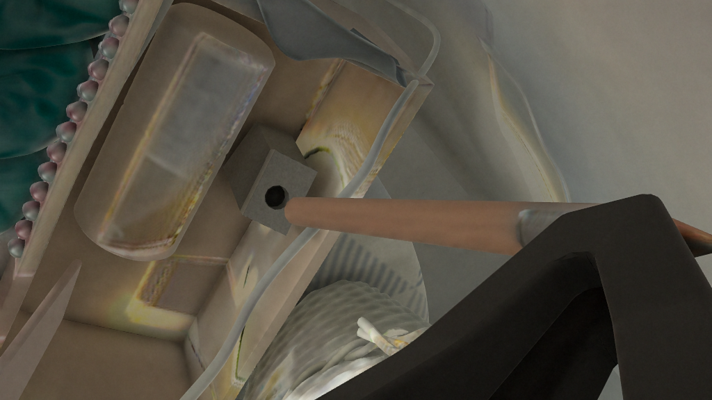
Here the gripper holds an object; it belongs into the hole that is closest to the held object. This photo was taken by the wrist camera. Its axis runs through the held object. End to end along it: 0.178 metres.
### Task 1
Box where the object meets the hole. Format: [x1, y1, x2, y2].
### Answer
[230, 130, 340, 240]
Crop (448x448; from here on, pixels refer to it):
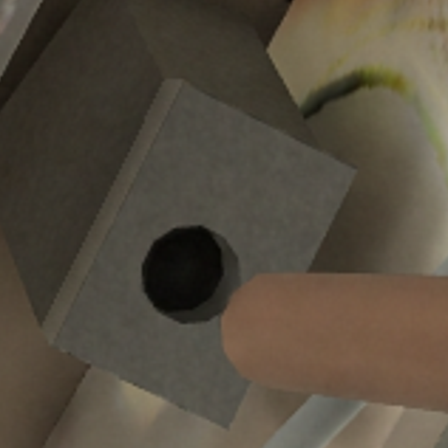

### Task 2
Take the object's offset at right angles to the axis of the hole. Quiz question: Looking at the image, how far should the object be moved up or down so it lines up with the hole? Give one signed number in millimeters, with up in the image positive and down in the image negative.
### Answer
-0.8 mm

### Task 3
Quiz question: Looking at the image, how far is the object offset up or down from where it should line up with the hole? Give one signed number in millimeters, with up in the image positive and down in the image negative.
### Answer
+0.8 mm

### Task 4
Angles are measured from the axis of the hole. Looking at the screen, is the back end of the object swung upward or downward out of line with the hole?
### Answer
upward

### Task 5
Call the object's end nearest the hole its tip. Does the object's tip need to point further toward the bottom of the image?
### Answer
No

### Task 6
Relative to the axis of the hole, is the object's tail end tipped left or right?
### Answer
Right

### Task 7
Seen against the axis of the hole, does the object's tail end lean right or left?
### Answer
Right
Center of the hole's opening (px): (191, 274)
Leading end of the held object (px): (277, 329)
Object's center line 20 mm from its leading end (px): (355, 336)
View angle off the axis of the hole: 6°
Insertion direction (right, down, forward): [-0.19, -0.06, 0.98]

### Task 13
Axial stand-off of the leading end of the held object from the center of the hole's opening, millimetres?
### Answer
Hard to tell when looking along the axis: probably 57 to 92 mm. A look from the side would help.
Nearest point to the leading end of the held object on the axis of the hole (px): (292, 339)
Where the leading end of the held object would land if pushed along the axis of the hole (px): (179, 267)
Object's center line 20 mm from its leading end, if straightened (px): (309, 350)
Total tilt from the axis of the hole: 10°
